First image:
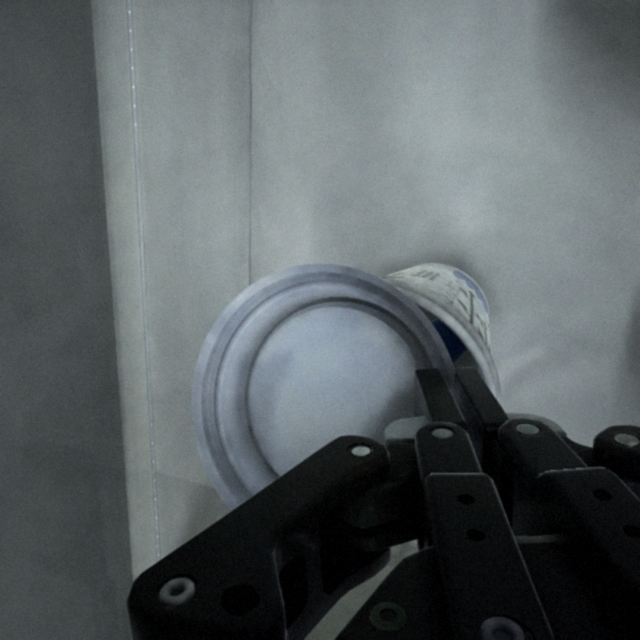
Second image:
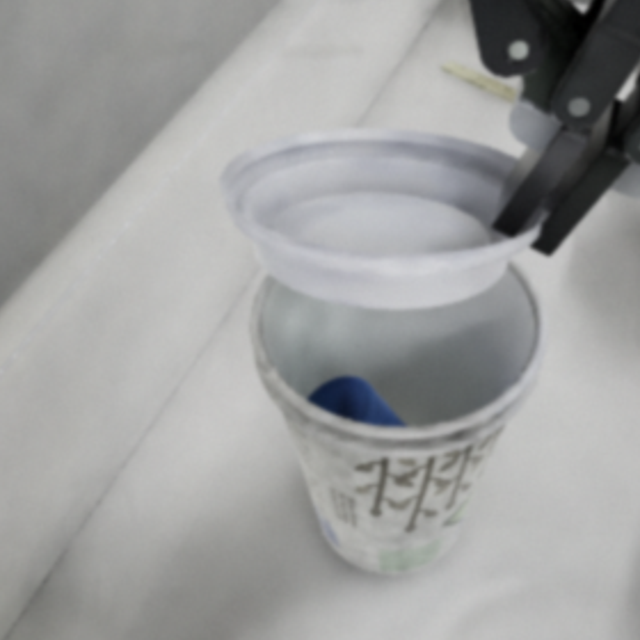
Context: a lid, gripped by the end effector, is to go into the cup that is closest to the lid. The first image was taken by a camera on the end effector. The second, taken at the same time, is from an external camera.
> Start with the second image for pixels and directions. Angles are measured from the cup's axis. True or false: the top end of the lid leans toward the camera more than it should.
False

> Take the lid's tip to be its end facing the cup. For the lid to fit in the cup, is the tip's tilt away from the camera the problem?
No

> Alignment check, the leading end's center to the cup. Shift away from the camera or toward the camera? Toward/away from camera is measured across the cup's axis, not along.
Toward

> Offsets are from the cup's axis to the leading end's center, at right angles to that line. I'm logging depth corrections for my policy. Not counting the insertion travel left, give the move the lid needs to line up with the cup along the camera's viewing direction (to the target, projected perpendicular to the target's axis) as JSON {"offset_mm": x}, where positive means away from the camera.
{"offset_mm": -8.2}

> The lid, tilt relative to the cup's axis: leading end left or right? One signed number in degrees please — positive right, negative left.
-3

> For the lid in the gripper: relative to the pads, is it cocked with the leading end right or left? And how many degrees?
Right, 21°
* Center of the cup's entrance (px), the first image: (372, 400)
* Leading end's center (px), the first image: (336, 402)
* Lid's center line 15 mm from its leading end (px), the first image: (319, 407)
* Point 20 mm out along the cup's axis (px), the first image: (356, 423)
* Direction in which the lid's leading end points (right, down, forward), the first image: [0.38, 0.03, 0.92]
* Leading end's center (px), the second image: (379, 247)
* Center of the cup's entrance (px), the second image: (396, 312)
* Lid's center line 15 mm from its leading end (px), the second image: (383, 198)
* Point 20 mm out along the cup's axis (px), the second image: (397, 264)
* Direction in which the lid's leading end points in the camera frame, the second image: [-0.02, 0.81, 0.58]
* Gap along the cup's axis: 18.9 mm
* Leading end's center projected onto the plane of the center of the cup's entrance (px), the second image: (378, 292)
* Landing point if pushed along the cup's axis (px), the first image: (353, 382)

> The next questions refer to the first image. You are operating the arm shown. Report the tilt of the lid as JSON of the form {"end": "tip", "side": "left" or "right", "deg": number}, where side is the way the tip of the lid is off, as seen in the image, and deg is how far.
{"end": "tip", "side": "right", "deg": 2}
